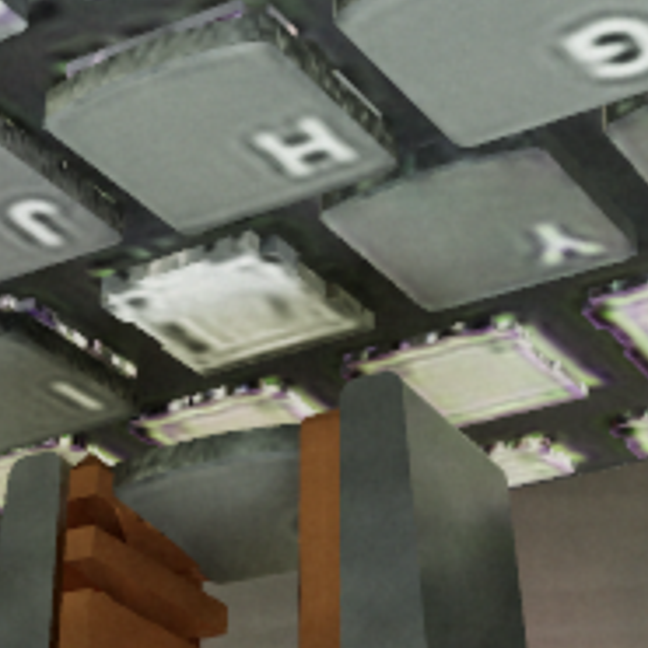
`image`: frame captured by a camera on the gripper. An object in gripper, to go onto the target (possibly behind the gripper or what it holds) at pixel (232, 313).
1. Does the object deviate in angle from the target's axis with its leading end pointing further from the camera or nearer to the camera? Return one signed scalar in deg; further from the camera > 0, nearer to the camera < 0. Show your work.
Leading end at (262, 490)
10 mm back along its center line: (254, 638)
If it were straight, that would be at (258, 642)
The difference has a component of 3.6 px nearer to the camera
At about 5.54 px/mm, that's 3.6 / 5.54 = 0.6 mm
Its back end leans asin(0.6 / 10) = 3° that way, so its leading end points further from the camera
Answer: 3
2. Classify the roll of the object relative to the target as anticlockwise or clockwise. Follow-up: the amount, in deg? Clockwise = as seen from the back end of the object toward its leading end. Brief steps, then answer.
Across its leading end, its midline runs from (158, 511) to (372, 468)
Matched to the target, that would run from (164, 515) to (367, 464)
So it's rolled about 5° clockwise
Answer: 5 degrees clockwise
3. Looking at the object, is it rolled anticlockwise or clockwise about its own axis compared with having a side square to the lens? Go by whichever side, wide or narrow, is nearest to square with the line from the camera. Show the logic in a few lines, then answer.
Across its leading end, its midline runs from (158, 511) to (372, 468)
Square to the camera, that would run from (141, 483) to (384, 497)
So it's rolled about 30° anticlockwise
Answer: anticlockwise
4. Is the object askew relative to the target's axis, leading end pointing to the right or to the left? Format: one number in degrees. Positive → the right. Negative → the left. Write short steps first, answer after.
Leading end at (262, 490)
10 mm back along its center line: (254, 638)
If it were straight, that would be at (258, 642)
The difference has a component of 4.2 px to the left
At about 16.54 px/mm, that's 4.2 / 16.54 = 0.3 mm
Its back end leans asin(0.3 / 10) = 2° that way, so its leading end points to the right
Answer: 2
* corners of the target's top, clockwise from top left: (87, 296), (265, 242), (374, 330), (204, 376)
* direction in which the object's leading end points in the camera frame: [0.04, -0.84, 0.54]
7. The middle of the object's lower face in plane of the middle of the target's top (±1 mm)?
no
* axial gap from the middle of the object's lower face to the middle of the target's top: 12.8 mm
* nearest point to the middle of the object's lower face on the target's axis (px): (225, 491)
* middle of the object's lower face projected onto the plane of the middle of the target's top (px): (268, 312)
